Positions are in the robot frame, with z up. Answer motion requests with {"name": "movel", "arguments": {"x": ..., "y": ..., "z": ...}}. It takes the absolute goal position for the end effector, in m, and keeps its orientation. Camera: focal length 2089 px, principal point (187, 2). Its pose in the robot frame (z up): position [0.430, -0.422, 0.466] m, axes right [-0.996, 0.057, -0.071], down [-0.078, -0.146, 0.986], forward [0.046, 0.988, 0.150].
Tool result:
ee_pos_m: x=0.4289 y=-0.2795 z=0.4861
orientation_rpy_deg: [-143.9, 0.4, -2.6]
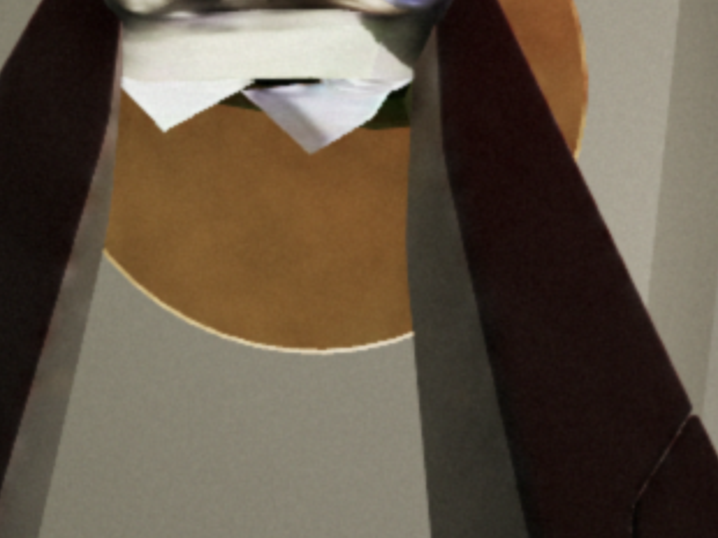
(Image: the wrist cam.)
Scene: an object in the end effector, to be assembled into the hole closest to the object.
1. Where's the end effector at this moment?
x=0.4289 y=-0.2795 z=0.4861
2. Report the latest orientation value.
[-143.9, 0.4, -2.6]
